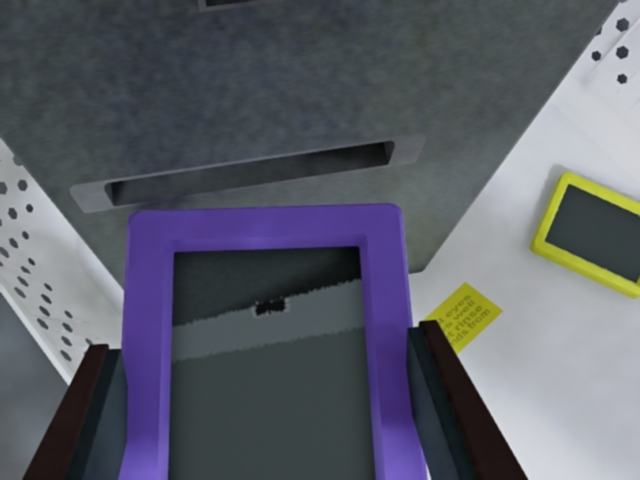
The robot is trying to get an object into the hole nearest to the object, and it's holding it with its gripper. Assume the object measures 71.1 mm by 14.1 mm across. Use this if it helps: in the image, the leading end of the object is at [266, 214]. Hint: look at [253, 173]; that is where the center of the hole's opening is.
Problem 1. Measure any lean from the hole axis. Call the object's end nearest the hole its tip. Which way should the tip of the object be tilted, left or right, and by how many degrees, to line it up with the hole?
Left, 8 degrees

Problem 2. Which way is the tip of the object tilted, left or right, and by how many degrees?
Right, 8 degrees

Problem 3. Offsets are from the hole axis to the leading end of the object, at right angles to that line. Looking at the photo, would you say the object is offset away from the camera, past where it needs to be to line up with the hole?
Yes

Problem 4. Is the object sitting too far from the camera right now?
Yes

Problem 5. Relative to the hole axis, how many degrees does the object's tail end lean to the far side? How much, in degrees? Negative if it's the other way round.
-5

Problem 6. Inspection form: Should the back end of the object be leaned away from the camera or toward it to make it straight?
The back end should be leaned 5° away from the camera.

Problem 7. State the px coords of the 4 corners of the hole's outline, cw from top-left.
[100, 183], [397, 139], [388, 164], [113, 206]

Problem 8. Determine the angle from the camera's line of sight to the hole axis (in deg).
68°

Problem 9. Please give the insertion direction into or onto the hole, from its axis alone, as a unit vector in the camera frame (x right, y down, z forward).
[-0.18, -0.94, 0.28]

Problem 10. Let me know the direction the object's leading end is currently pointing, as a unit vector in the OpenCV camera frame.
[-0.05, -0.93, 0.37]

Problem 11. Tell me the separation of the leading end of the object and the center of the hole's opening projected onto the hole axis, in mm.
7.7 mm

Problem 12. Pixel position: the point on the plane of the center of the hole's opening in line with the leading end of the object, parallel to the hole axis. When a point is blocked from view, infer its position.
[261, 187]

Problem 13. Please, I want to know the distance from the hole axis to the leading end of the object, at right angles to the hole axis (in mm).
10.4 mm
